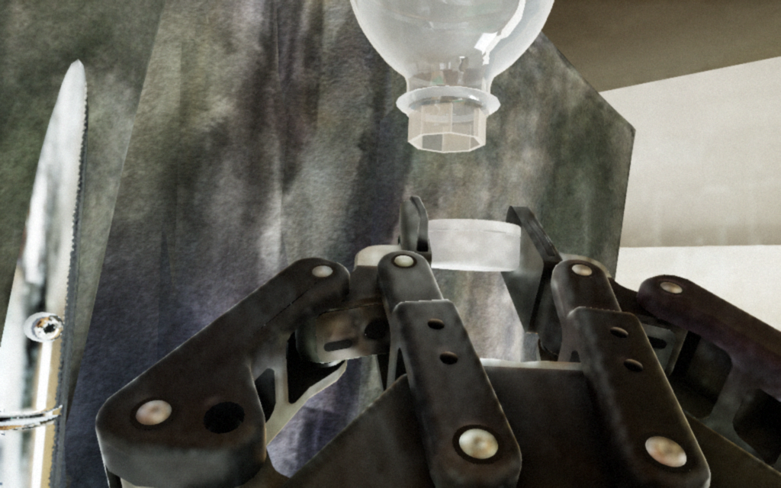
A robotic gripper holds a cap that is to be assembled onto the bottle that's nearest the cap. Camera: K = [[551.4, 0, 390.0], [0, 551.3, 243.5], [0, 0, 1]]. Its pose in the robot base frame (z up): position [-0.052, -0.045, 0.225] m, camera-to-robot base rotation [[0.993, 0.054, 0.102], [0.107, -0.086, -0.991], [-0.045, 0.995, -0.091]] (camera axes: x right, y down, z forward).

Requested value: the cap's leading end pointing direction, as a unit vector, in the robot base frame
[0.01, 0.01, -1.00]
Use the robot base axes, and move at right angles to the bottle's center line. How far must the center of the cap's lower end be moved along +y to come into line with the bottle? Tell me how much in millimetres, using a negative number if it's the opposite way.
-7.2
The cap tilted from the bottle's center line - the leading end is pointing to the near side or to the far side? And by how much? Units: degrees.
0°
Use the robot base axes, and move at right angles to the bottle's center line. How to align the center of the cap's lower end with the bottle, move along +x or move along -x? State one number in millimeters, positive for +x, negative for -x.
-6.1
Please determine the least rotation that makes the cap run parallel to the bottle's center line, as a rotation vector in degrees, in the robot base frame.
[0, 1, 0]
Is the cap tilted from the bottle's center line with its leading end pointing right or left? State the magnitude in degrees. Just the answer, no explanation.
Right, 1°
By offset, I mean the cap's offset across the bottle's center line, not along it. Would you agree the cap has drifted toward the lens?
Yes
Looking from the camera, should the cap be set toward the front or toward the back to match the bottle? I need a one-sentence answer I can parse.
It should be set toward the back.
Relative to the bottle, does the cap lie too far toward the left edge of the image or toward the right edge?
It lies too far toward the right edge.
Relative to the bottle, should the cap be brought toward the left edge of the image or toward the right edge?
It should be brought toward the left edge.
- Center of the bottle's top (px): (446, 143)
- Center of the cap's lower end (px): (469, 225)
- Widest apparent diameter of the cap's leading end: 101 px
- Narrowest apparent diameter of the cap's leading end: 13 px
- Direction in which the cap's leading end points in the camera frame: [0.06, -0.99, 0.09]
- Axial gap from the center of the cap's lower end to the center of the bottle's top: 25.7 mm
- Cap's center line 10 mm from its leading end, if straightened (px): (468, 260)
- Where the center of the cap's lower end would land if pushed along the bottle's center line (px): (472, 138)
